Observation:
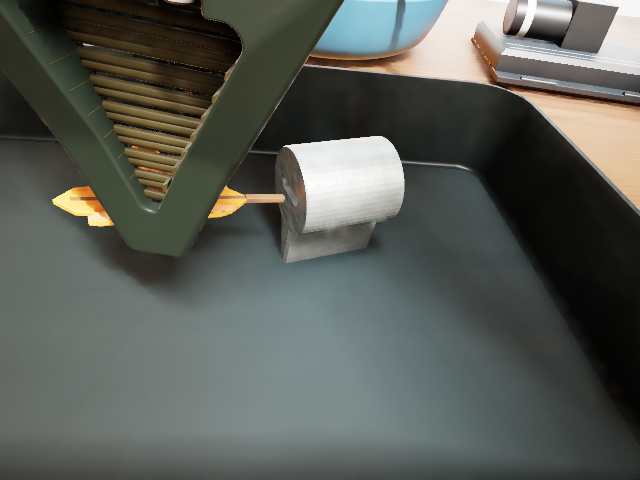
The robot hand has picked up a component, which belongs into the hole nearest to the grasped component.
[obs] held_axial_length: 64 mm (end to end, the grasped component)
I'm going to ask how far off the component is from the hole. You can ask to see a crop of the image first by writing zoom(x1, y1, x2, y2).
zoom(200, 120, 320, 240)
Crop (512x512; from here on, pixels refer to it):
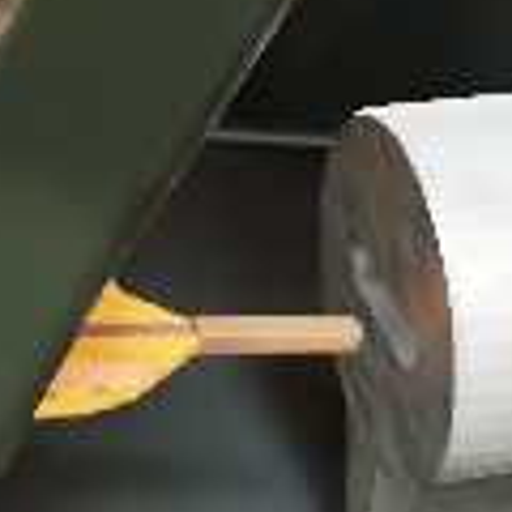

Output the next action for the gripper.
Tilt the component's rear end 7° toward the bottom of the picture and 6° further from the camera, pivoting on its leading end. Move the component 2 mm toward the top of the picture and 2 mm further from the camera. Then guide it straight in.

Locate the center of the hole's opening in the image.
(382, 306)

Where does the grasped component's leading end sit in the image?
(356, 333)

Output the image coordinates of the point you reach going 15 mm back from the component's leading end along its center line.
(164, 335)

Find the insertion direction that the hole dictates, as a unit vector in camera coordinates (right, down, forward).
[0.91, -0.17, 0.37]

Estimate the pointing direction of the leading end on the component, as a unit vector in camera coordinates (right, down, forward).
[0.88, -0.05, 0.48]

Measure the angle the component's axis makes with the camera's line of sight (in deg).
66°

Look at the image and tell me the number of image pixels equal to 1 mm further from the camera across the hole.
4.3

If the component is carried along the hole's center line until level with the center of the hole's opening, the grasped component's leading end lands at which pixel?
(393, 327)

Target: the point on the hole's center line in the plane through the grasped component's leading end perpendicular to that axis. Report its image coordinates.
(346, 311)

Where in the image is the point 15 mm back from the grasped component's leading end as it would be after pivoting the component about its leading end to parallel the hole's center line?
(161, 361)
